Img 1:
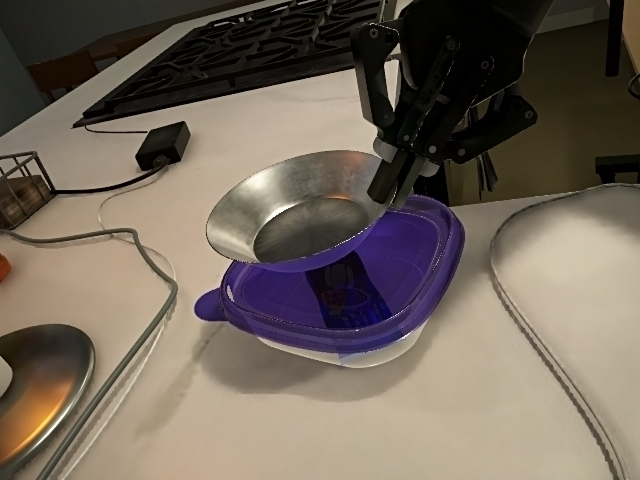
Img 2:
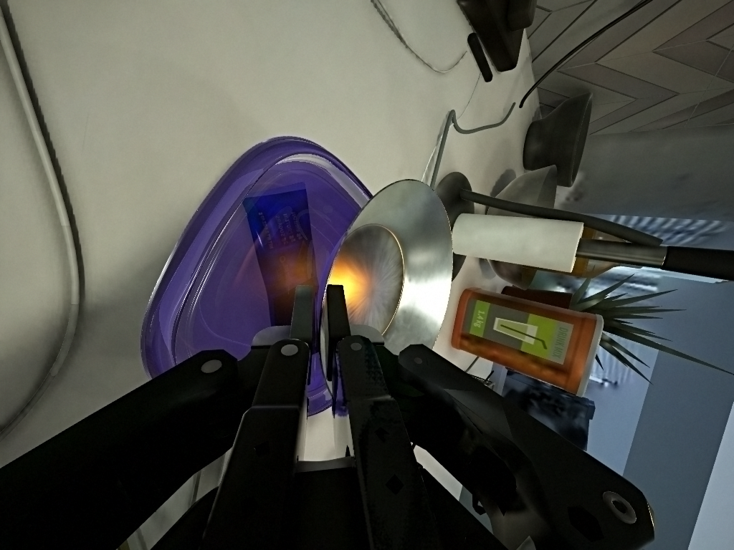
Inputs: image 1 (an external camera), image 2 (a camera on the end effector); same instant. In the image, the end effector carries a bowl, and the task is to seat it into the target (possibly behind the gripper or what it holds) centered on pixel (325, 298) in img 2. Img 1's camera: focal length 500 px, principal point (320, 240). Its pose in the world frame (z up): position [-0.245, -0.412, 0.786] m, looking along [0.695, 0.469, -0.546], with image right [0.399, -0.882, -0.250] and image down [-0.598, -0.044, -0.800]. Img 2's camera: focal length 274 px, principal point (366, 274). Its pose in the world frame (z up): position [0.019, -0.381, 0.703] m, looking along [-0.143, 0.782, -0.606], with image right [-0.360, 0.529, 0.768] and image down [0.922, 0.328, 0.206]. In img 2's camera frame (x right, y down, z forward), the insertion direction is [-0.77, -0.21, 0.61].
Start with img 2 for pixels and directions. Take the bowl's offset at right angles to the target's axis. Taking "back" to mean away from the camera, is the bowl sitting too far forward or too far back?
too far back
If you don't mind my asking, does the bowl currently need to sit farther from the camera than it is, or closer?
closer
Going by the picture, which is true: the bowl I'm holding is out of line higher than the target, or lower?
higher
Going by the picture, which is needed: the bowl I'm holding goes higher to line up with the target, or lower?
lower
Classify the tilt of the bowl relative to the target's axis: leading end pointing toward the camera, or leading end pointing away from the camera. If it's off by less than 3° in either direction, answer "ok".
ok
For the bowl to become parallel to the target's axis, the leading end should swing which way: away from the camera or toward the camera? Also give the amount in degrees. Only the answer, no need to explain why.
0°
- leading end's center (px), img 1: (310, 232)
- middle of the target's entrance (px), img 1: (337, 246)
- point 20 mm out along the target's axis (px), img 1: (331, 225)
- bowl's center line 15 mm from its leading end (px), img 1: (304, 215)
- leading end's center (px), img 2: (368, 290)
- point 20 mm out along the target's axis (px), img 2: (346, 306)
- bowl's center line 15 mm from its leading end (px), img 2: (387, 295)
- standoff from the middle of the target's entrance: 23.9 mm
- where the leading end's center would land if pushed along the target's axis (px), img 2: (341, 281)
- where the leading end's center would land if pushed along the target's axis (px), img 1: (319, 258)
